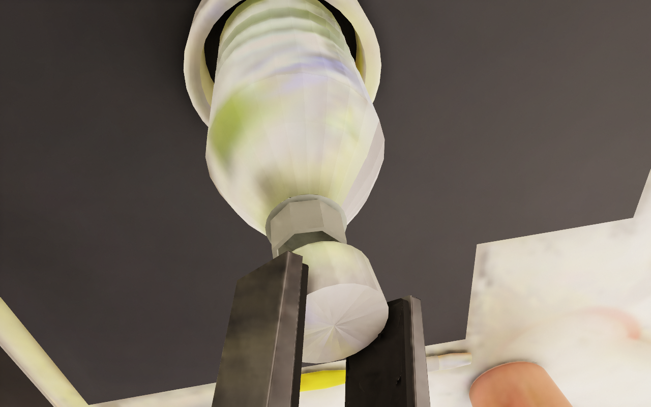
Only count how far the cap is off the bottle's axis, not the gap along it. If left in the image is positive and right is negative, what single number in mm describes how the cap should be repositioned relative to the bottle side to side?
+1.3 mm

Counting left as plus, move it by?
1.3 mm

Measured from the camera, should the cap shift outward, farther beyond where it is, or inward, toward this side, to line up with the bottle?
Outward

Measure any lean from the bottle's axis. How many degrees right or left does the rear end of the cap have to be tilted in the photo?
8° left.

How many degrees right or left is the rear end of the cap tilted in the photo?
8° right.
